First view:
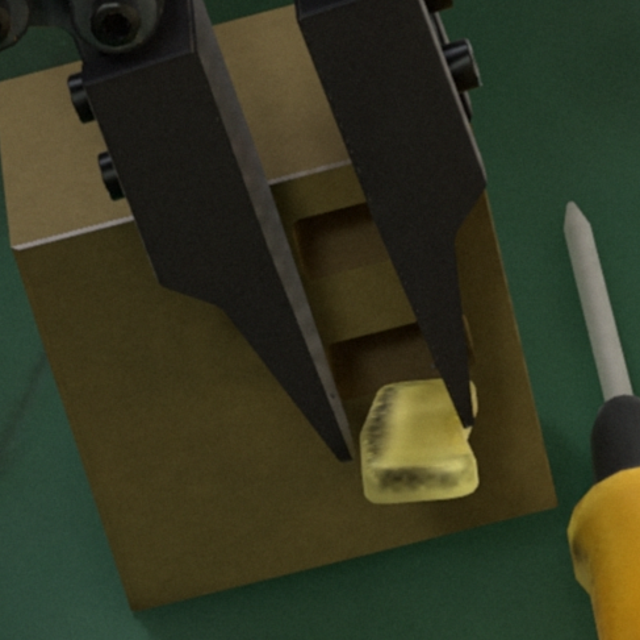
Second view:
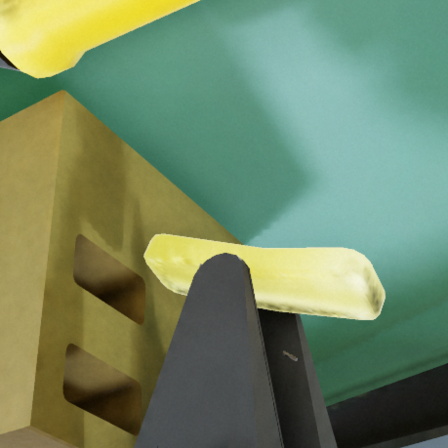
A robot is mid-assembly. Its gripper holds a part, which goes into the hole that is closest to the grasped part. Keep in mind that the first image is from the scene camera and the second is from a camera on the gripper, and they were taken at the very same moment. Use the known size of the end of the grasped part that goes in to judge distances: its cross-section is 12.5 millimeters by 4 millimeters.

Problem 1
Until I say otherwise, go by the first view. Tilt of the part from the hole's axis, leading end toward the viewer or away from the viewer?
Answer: Away
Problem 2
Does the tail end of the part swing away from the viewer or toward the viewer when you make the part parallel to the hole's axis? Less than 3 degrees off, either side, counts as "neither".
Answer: Away
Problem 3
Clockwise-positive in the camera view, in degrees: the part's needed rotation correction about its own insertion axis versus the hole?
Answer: -6°
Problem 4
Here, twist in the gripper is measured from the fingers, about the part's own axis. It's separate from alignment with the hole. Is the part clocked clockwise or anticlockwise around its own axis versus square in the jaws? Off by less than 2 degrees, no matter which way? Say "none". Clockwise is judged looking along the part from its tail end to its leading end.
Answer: Clockwise
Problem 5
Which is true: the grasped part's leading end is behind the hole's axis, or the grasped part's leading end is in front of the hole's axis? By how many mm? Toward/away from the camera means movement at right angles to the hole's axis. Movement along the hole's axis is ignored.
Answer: 1.5 mm in front
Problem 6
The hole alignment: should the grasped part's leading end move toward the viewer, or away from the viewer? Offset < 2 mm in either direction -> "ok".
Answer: ok
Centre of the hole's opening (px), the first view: [400, 356]
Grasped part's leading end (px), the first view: [426, 394]
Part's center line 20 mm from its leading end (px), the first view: [418, 444]
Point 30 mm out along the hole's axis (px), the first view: [440, 510]
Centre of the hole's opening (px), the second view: [111, 280]
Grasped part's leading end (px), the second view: [157, 263]
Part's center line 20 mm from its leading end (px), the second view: [274, 278]
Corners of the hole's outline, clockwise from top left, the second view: [76, 230], [146, 280], [144, 328], [72, 281]
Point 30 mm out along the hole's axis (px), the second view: [277, 218]
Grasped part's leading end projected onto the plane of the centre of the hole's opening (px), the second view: [103, 283]
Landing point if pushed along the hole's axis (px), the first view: [413, 343]
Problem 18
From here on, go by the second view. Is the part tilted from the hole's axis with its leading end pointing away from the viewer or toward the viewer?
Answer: Away
